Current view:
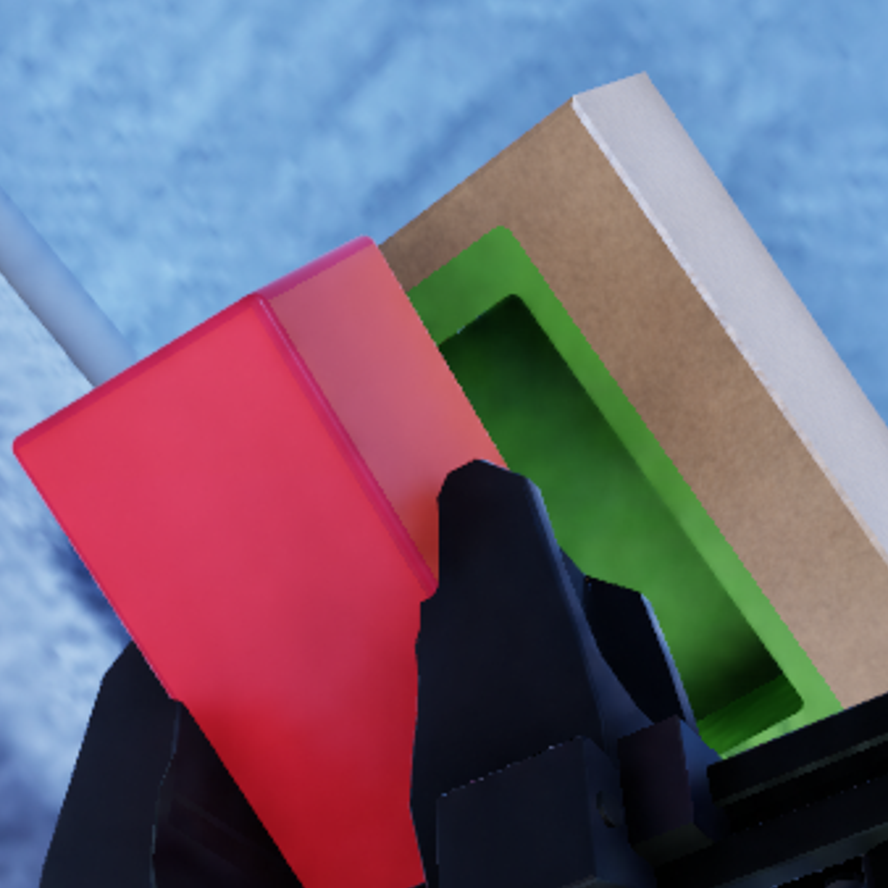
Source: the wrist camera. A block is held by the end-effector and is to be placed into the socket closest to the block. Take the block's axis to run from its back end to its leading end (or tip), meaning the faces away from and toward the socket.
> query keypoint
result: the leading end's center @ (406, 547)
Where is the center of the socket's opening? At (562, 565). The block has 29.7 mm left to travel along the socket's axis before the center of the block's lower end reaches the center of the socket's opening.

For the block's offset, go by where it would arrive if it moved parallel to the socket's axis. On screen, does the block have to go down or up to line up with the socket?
Down
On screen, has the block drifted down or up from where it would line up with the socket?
Up
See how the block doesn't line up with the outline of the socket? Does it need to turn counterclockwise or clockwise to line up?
counterclockwise
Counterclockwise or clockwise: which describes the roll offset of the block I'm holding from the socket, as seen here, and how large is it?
Clockwise, 6°.
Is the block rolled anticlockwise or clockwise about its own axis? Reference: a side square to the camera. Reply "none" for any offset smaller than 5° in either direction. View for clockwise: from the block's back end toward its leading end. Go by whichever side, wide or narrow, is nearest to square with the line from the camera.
clockwise
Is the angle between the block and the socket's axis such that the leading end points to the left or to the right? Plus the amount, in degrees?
left, 1°
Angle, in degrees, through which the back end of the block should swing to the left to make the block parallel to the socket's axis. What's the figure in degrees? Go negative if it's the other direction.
1
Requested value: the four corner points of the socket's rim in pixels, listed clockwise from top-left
(324, 427), (515, 289), (808, 707), (606, 816)
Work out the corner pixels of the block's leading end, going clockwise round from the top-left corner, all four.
(147, 365), (370, 228), (666, 731), (437, 829)
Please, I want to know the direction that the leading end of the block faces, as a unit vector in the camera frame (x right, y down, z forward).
[0.27, -0.34, 0.90]
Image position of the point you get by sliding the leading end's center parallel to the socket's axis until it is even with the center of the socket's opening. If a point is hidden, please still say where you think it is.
(484, 469)
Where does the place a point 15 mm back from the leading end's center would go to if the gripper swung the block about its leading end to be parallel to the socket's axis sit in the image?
(357, 596)
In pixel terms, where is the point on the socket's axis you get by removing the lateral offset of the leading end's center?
(496, 656)
